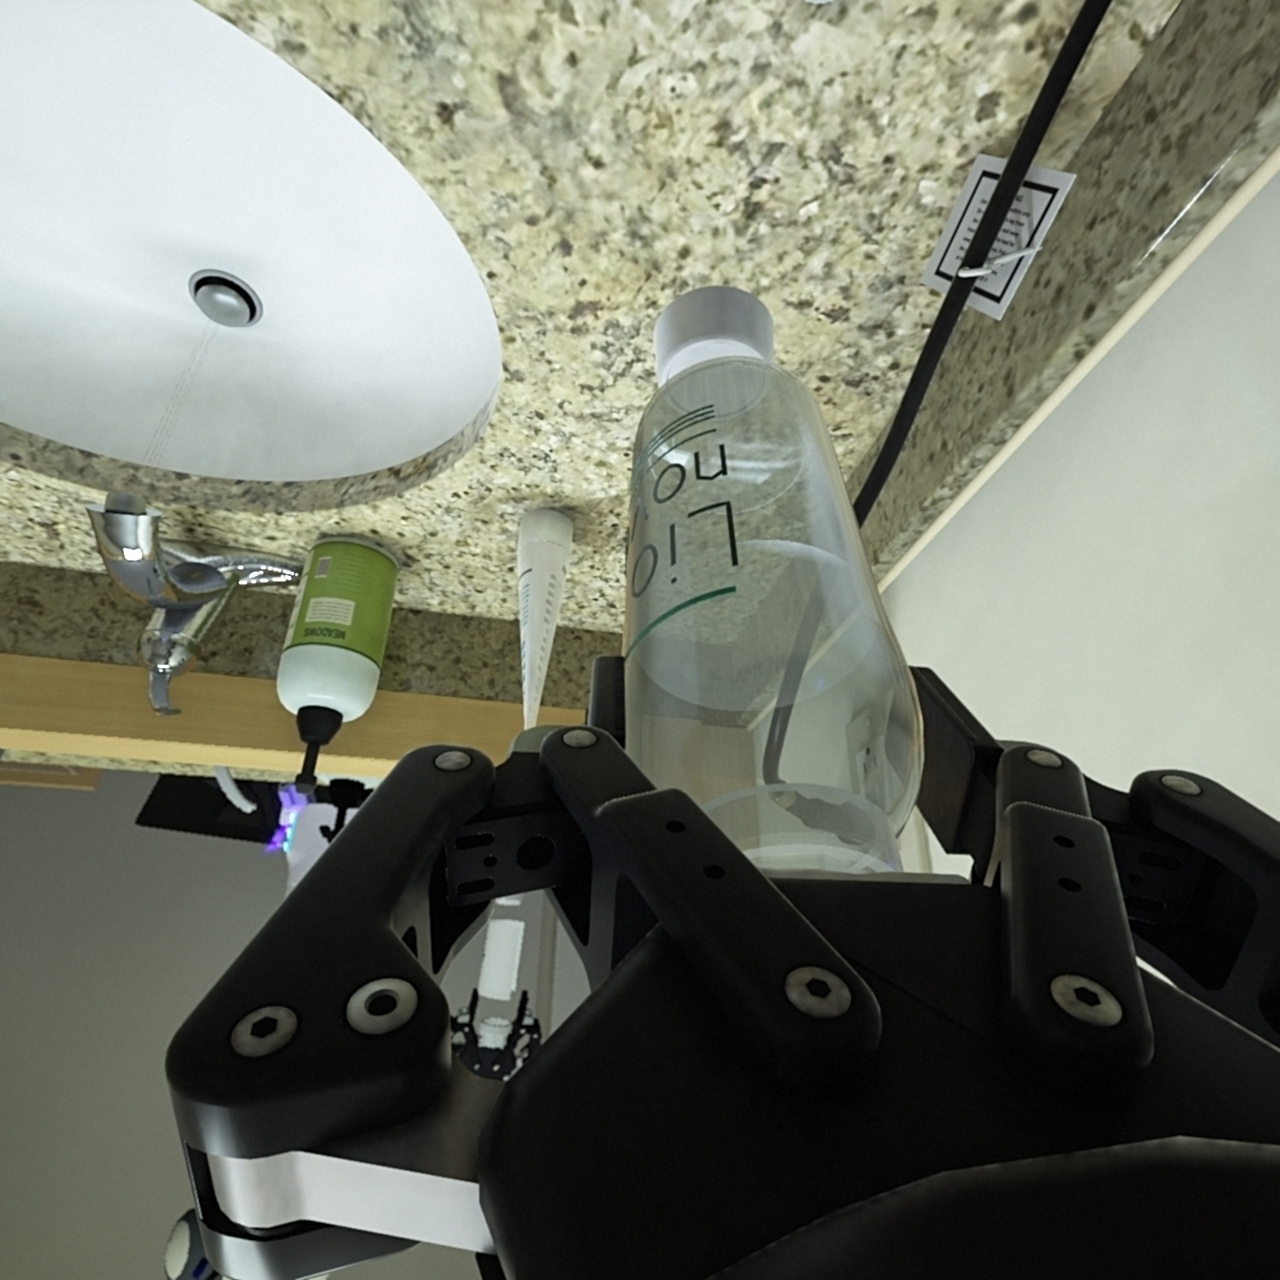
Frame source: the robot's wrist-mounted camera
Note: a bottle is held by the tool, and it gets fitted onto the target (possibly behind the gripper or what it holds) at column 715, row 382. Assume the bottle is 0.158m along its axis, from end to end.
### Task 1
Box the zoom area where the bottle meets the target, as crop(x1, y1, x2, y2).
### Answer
crop(430, 150, 1160, 880)
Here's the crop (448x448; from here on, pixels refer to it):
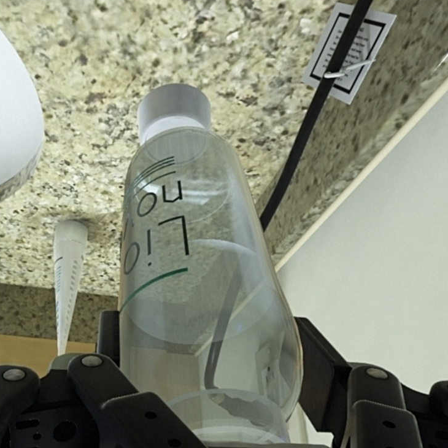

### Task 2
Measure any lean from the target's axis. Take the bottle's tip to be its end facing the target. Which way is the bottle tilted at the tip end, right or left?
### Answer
Left

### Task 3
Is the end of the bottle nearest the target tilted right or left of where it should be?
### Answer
left

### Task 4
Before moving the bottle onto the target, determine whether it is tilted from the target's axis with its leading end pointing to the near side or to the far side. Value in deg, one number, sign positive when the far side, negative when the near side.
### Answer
16

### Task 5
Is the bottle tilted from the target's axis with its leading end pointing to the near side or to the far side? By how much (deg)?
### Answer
16° to the far side

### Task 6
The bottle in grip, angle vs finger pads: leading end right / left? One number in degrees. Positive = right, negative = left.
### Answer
0

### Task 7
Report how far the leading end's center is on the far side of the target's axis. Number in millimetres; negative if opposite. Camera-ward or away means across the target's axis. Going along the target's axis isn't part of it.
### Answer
9

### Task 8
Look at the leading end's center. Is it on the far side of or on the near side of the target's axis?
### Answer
far side
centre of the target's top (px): (175, 142)
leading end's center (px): (183, 178)
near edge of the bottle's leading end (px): (180, 125)
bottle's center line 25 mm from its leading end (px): (187, 209)
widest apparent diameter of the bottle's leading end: 114 px
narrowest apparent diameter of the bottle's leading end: 97 px
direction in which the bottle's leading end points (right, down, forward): [0.01, -0.72, 0.69]
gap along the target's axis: 14 mm
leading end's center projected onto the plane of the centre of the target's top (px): (182, 156)
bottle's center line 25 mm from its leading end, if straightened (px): (185, 220)
